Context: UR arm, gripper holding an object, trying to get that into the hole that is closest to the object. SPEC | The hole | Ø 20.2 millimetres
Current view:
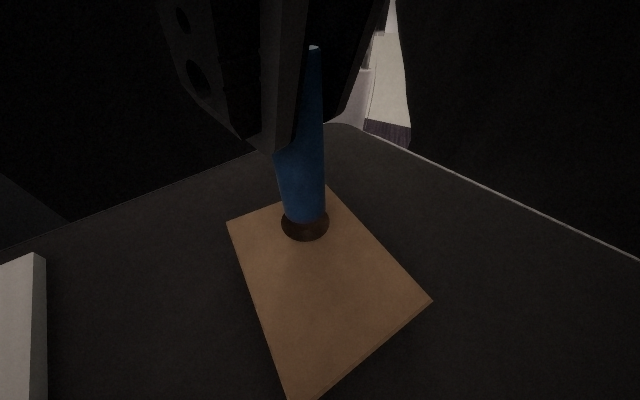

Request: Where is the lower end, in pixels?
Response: [305, 209]

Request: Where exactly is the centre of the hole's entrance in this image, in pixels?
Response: [305, 220]

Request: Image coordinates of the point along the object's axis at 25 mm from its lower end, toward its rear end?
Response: [297, 150]

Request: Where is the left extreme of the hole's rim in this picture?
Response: [280, 221]

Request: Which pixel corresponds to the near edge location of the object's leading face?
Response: [305, 224]

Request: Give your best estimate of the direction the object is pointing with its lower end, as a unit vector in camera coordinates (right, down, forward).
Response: [0.04, 0.74, 0.67]

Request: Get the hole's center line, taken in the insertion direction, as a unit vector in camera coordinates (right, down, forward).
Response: [-0.04, 0.70, 0.72]

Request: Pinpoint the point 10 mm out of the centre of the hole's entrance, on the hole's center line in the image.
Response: [305, 204]

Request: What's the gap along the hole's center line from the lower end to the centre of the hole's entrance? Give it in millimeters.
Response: 7.6 mm

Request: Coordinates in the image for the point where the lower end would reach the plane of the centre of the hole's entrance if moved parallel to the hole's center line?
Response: [305, 221]

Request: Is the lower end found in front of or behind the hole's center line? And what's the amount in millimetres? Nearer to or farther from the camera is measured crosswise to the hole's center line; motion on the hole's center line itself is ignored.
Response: in front, 0.2 mm

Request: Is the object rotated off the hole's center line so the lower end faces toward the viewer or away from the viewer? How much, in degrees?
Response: toward, 4 deg

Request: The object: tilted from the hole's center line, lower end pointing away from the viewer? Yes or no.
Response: no
